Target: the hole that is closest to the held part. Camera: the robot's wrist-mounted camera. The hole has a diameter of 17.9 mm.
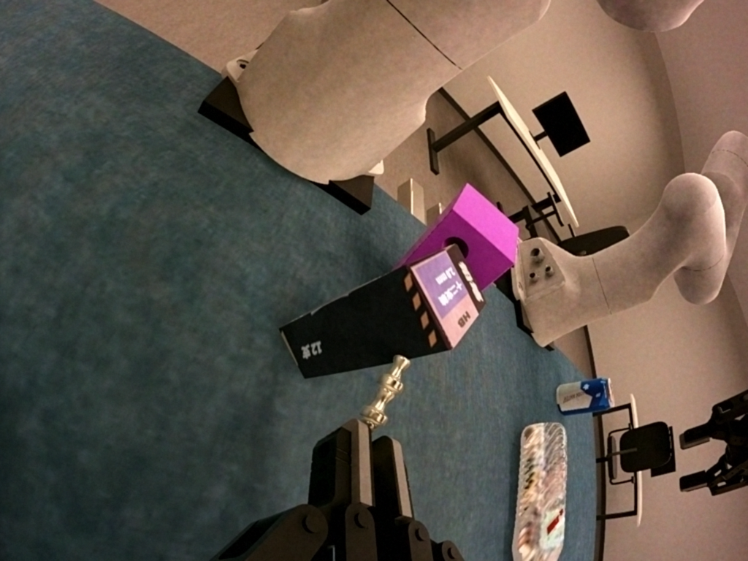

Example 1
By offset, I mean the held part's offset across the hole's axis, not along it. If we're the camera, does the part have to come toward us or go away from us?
toward us
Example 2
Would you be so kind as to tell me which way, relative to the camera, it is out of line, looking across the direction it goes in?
Away from the camera
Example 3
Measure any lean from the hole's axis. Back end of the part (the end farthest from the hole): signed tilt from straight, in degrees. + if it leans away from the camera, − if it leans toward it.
22°
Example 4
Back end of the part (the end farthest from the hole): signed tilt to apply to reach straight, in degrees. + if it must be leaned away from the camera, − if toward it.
-22°
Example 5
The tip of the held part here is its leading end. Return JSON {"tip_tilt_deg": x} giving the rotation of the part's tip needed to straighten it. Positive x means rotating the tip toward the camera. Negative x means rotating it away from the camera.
{"tip_tilt_deg": -22}
